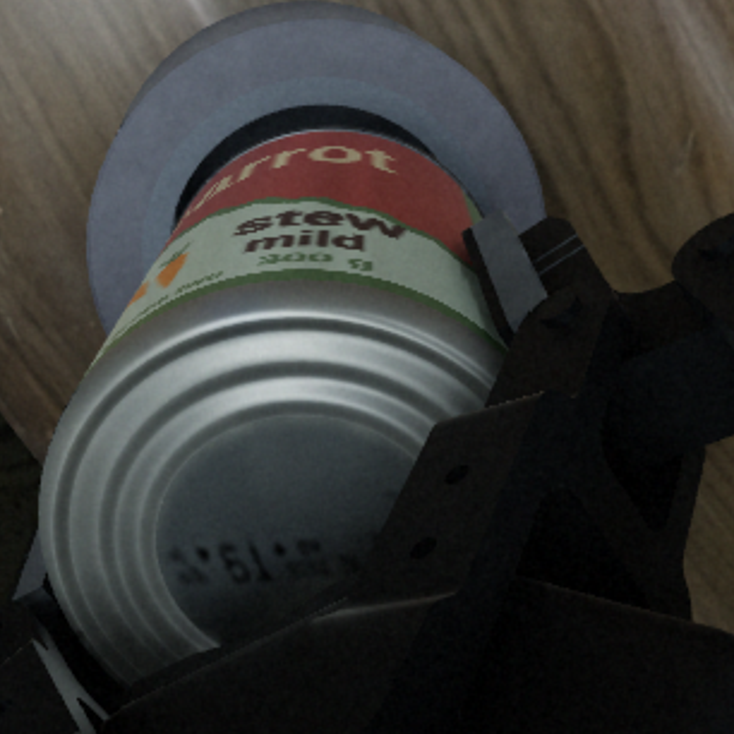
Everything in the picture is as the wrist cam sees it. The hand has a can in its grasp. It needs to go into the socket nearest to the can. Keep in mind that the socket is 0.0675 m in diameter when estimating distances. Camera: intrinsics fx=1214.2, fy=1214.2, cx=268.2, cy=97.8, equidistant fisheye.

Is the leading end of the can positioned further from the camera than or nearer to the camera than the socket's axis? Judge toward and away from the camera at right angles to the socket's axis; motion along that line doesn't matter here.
Nearer

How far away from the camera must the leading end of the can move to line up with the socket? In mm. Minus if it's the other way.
2.7

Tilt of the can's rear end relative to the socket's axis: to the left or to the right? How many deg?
6° left

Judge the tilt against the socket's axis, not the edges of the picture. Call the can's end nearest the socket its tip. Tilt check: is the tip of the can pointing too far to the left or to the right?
right

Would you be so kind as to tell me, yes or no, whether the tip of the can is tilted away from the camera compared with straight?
Yes
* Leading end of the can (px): [332, 291]
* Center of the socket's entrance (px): [319, 252]
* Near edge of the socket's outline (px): [281, 109]
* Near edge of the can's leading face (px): [290, 129]
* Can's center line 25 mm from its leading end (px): [327, 335]
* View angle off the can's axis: 18°
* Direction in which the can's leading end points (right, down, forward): [0.08, -0.15, 0.99]
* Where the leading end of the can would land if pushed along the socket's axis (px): [318, 241]
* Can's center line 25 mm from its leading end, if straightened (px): [344, 336]
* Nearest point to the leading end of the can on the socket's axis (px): [333, 305]
